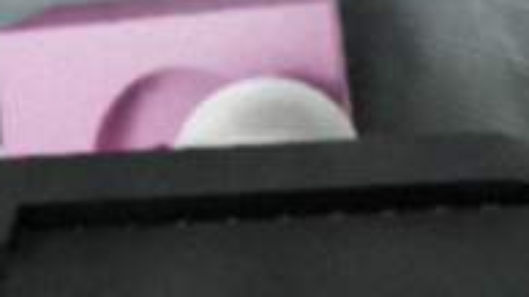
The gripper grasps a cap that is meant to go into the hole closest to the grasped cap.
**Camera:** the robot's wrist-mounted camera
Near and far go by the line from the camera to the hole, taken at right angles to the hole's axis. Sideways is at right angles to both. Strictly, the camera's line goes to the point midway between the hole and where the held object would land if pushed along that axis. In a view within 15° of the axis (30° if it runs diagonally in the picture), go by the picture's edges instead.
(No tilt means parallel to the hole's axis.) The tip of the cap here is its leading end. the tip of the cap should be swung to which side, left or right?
right
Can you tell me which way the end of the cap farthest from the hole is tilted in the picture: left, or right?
Right
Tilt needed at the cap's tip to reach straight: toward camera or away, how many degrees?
Away, 5°
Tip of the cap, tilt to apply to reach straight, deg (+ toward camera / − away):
-5°
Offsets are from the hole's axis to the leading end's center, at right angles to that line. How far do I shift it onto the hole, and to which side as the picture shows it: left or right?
16.8 mm to the left
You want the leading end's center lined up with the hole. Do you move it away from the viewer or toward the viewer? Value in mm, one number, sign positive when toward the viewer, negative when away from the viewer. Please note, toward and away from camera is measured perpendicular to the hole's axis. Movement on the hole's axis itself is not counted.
-8.6
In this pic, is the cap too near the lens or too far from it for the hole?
Too near
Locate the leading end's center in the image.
(267, 168)
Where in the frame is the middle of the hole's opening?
(185, 164)
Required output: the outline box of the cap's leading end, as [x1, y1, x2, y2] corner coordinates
[172, 76, 362, 259]
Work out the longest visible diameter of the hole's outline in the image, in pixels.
201 px
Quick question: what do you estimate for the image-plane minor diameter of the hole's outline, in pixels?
187 px
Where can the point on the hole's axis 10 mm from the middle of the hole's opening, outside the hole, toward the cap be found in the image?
(175, 182)
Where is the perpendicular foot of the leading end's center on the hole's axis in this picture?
(181, 172)
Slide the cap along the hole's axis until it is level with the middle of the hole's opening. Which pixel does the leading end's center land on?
(269, 160)
